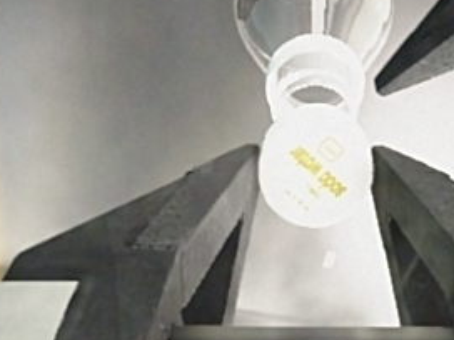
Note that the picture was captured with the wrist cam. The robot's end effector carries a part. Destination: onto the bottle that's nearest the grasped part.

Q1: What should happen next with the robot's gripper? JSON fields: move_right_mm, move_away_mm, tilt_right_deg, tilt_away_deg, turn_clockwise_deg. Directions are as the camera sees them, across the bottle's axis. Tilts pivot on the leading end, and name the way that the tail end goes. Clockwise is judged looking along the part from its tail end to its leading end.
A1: {"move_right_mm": 0.0, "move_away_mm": -3.8, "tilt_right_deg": 0, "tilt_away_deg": 22, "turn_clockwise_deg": 0}
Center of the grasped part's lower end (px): x=315, y=156
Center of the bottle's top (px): x=314, y=116
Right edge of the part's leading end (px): x=369, y=156
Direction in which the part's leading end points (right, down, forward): [-0.02, -0.27, 0.96]
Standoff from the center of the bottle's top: 15 mm
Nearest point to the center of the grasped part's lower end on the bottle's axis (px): x=315, y=145
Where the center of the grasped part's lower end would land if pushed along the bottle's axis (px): x=314, y=127
